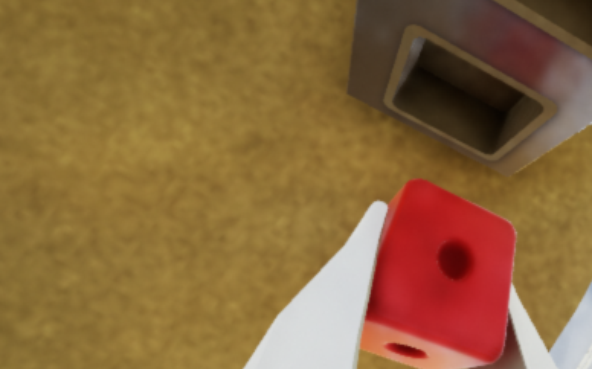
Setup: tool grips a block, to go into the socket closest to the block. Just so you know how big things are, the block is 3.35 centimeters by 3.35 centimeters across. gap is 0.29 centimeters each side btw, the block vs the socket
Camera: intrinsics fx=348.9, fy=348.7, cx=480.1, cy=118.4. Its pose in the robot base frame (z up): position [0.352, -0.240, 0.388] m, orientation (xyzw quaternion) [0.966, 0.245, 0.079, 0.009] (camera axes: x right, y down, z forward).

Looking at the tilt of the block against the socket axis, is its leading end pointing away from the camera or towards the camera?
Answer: Away
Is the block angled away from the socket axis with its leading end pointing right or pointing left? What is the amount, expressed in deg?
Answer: Left, 5 degrees
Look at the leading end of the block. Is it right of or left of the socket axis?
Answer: Right
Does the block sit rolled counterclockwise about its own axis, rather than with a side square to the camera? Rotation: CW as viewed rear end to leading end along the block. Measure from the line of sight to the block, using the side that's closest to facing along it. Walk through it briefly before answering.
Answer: Across its leading end, its midline runs from (392, 196) to (489, 241)
Square to the camera, that would run from (389, 205) to (496, 234)
So it's rolled about 19° clockwise
=> No
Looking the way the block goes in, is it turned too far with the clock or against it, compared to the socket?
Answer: With it
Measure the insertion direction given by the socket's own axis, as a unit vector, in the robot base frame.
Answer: [0.00, 0.85, -0.53]
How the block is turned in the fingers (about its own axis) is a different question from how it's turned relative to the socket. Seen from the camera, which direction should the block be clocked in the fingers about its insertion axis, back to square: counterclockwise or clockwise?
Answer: clockwise
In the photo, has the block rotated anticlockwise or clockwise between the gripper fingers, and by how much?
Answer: It has rotated 3° anticlockwise between the fingers.
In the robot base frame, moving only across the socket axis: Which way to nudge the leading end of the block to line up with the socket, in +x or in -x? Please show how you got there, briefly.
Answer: Move right ≈ -9.1 mm, along [0.99, 0.08, 0.13]
Move away from the camera ≈ -15.2 mm, along [0.16, -0.53, -0.84]
x: -9.1 × 0.99 + -15.2 × 0.16 = -11.4 mm
=> -x
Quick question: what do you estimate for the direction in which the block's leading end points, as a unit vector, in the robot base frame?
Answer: [-0.06, 0.70, -0.71]
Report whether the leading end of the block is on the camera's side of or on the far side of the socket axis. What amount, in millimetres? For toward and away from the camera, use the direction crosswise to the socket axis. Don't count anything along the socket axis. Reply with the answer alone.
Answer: Far side, 15.2 mm
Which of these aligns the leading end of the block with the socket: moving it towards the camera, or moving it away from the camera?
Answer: Towards
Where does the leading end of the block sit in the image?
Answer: (442, 220)
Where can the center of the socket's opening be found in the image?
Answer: (459, 106)
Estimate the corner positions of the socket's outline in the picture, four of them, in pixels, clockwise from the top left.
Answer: (415, 32), (548, 107), (490, 156), (390, 104)
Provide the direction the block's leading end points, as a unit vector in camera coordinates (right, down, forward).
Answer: [0.17, -0.68, 0.71]
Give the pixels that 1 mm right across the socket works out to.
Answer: 3.3
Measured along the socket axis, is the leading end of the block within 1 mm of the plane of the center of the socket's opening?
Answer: No
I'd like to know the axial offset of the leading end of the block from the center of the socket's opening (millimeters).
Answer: 29.5 mm
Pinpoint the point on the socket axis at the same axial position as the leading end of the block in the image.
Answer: (419, 191)
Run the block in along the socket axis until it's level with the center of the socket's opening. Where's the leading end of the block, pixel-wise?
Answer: (475, 139)
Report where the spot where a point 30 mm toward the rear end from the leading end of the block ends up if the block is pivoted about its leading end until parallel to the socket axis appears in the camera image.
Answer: (396, 332)
